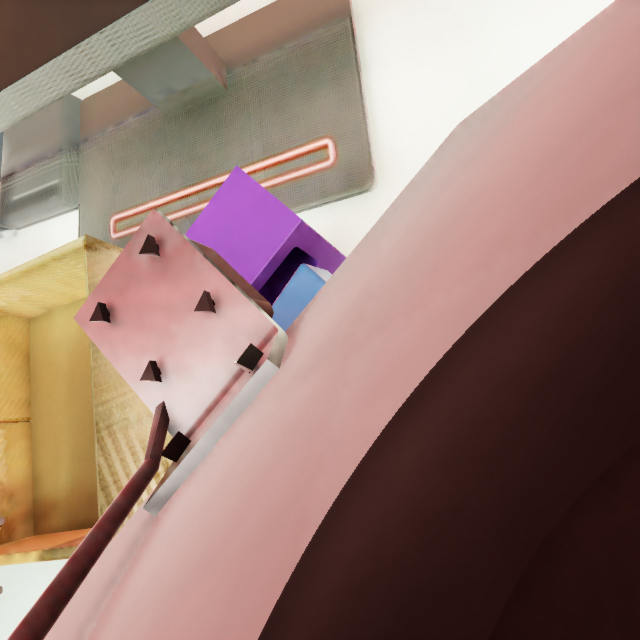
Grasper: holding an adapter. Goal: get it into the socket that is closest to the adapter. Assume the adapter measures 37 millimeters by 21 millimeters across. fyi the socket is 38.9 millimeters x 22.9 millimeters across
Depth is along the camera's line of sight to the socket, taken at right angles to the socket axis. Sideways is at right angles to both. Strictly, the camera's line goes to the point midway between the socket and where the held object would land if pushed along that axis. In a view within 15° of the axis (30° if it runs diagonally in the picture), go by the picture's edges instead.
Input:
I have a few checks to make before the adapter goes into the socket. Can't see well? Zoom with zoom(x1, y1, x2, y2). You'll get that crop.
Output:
zoom(180, 190, 330, 340)
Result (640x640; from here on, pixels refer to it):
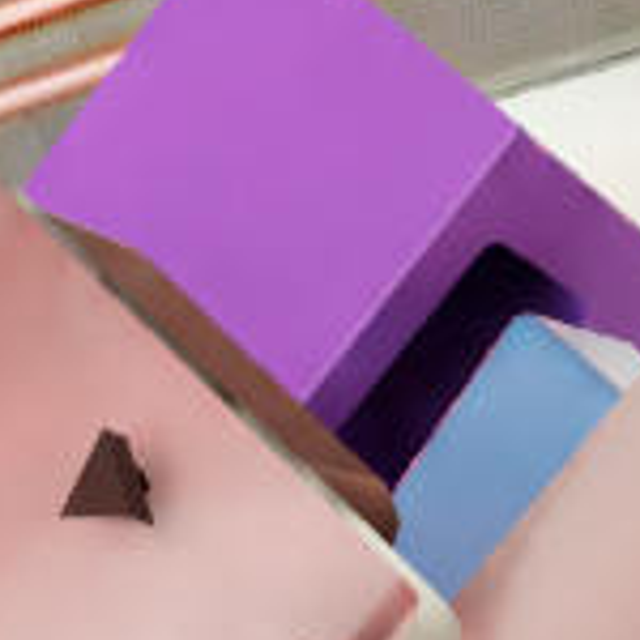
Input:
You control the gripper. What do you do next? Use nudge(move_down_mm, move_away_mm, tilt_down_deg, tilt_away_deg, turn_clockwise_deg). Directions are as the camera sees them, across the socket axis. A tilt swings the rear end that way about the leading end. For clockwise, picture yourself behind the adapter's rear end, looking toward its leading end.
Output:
nudge(-0.3, -0.2, 0, 0, 8)
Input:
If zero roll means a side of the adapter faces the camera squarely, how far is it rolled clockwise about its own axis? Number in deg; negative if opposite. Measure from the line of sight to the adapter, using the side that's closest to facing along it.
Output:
-18
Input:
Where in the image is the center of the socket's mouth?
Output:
(419, 431)
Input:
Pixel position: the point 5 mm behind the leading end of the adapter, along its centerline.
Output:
(490, 503)
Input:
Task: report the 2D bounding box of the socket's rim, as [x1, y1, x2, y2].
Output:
[228, 235, 594, 601]
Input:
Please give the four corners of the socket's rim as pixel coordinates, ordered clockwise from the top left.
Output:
(492, 235), (594, 307), (356, 601), (228, 567)
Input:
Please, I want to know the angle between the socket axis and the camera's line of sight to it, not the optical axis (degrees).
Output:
60
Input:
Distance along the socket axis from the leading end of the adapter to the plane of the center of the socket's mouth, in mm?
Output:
5.8 mm
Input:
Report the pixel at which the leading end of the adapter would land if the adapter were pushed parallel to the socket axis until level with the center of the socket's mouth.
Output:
(418, 434)
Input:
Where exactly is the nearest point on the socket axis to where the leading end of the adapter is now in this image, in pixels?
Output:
(457, 468)
